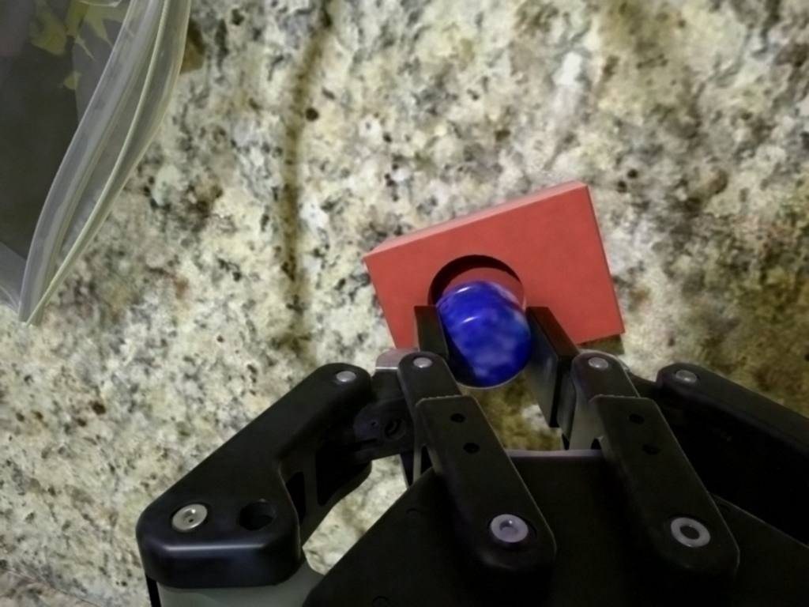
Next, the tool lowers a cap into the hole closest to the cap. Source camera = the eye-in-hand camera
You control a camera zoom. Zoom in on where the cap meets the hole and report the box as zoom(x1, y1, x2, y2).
zoom(390, 240, 580, 430)
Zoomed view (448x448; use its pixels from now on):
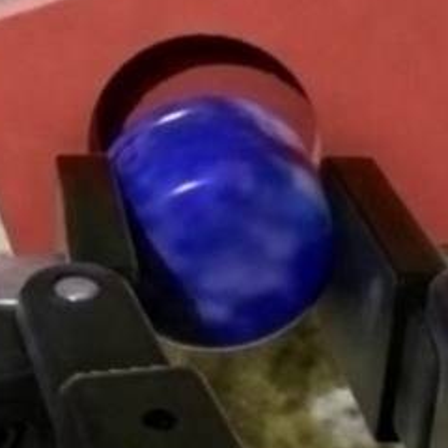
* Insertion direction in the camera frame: [0.17, -0.27, 0.95]
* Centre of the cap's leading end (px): [203, 190]
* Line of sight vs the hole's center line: 16 degrees
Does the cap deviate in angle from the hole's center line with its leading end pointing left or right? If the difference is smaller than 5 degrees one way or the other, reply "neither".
Left
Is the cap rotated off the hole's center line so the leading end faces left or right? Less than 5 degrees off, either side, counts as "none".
Left
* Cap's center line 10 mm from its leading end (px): [214, 230]
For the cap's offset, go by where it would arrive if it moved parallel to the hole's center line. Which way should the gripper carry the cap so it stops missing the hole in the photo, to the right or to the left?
It should carry it to the left.
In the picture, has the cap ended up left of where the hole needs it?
No
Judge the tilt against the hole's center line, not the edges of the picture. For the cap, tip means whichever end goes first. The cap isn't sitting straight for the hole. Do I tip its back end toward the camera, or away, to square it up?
Toward
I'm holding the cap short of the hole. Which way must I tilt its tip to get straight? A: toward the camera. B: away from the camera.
B
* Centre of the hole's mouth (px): [202, 147]
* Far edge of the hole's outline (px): [186, 254]
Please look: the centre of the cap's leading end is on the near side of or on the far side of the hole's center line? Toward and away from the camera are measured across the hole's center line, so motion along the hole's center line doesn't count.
Far side
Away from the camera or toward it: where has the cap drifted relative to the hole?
Away from it
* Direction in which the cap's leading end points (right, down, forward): [-0.02, -0.51, 0.86]
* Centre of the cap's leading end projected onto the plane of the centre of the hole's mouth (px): [206, 170]
